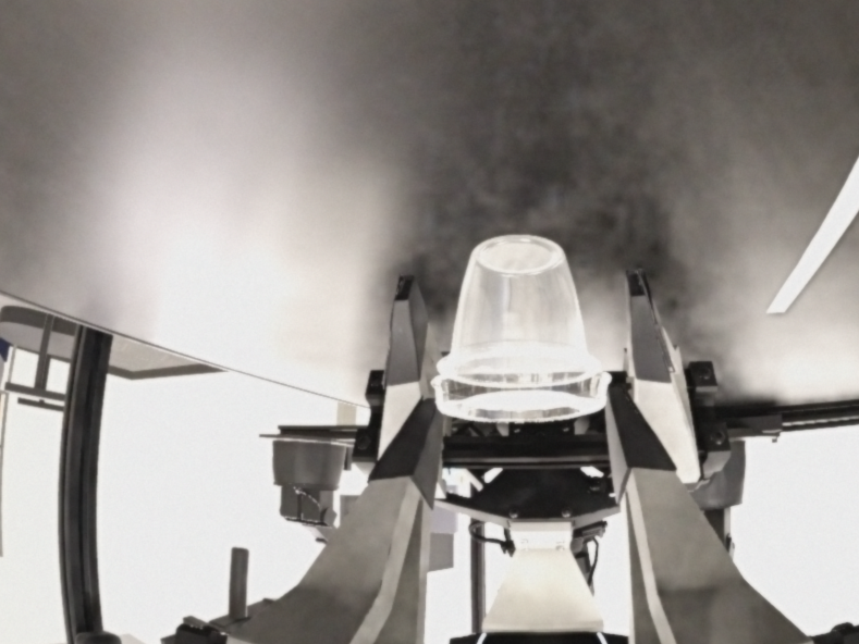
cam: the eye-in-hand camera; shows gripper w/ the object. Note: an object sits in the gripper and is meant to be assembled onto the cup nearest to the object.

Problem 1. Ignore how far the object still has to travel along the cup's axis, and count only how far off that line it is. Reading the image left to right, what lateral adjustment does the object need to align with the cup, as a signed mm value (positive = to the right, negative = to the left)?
-0.6 mm
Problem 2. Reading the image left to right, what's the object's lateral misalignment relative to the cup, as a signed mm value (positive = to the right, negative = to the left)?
+0.6 mm
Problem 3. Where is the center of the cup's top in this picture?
(518,373)
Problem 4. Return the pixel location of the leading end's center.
(521,383)
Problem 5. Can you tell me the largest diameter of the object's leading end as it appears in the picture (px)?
179
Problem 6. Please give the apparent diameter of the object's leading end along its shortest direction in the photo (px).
37
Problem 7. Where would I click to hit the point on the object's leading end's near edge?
(521,361)
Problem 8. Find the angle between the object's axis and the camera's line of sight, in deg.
79
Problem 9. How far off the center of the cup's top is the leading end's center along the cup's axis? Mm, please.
3.4 mm
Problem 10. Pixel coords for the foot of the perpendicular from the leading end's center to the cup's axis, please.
(518,385)
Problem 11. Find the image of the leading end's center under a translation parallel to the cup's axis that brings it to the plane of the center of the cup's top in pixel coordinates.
(521,371)
